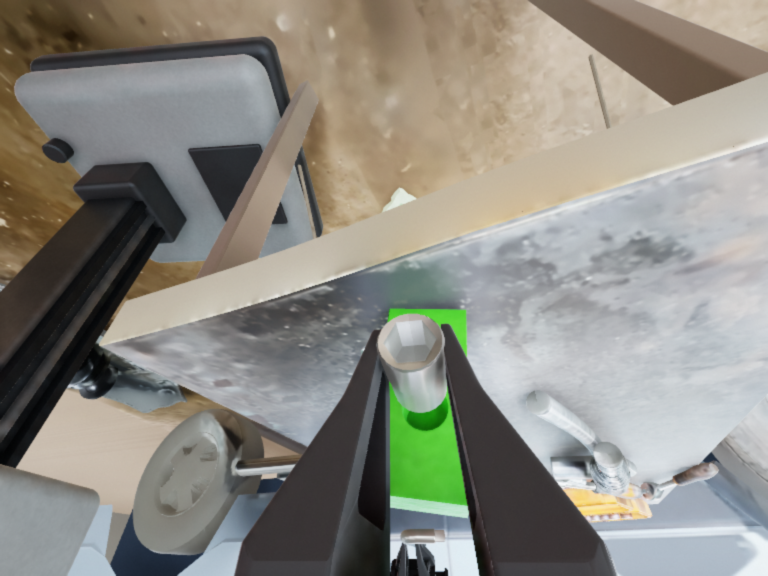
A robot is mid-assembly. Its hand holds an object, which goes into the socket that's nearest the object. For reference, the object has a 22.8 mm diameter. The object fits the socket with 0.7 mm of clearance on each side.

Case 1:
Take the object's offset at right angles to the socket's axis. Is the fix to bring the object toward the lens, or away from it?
Away from the lens, 7.1 mm.
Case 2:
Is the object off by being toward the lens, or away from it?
Toward the lens, 7.1 mm.
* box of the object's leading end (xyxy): [394, 363, 447, 413]
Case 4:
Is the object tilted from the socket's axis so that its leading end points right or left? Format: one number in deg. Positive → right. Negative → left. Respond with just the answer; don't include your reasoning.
0.9
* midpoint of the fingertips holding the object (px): (412, 334)
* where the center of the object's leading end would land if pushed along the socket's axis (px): (426, 420)
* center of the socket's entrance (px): (424, 406)
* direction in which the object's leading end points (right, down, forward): [0.18, 0.63, 0.76]
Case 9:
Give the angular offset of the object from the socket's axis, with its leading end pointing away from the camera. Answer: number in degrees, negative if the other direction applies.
0.3
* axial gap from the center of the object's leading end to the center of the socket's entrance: 40.4 mm
